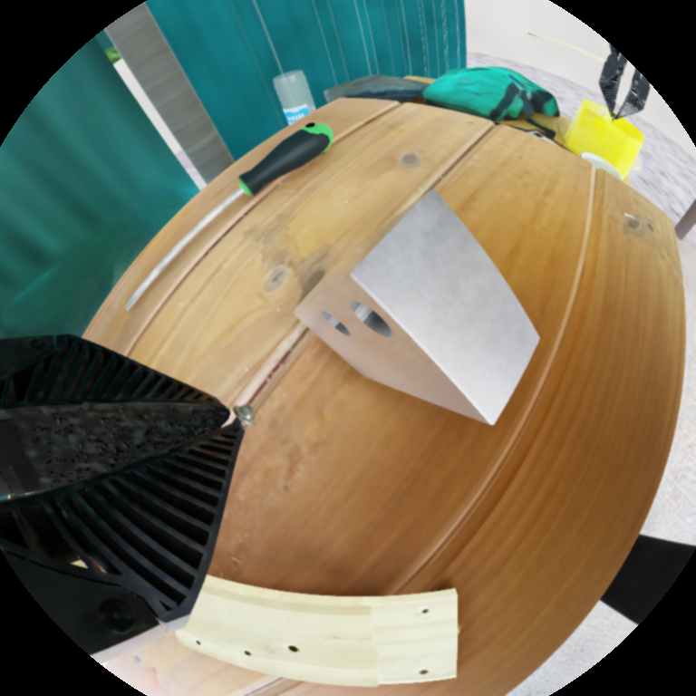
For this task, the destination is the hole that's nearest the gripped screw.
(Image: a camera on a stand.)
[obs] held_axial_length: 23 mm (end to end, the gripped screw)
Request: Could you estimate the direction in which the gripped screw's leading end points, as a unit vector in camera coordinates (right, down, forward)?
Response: [0.62, -0.77, 0.14]
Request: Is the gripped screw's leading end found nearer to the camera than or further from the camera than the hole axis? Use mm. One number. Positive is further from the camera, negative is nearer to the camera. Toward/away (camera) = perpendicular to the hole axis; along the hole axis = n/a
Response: -2
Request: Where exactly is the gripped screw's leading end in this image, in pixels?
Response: [251, 407]
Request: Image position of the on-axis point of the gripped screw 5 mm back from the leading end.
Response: [241, 420]
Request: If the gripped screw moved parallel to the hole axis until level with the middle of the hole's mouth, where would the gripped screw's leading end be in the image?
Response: [328, 315]
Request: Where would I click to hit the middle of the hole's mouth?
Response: [336, 323]
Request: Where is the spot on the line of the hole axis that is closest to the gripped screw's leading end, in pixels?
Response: [261, 413]
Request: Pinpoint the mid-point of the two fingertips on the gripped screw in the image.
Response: [233, 432]
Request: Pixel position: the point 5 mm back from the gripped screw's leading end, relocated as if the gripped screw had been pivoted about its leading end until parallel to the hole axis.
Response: [241, 420]
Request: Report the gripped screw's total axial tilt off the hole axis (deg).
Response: 1
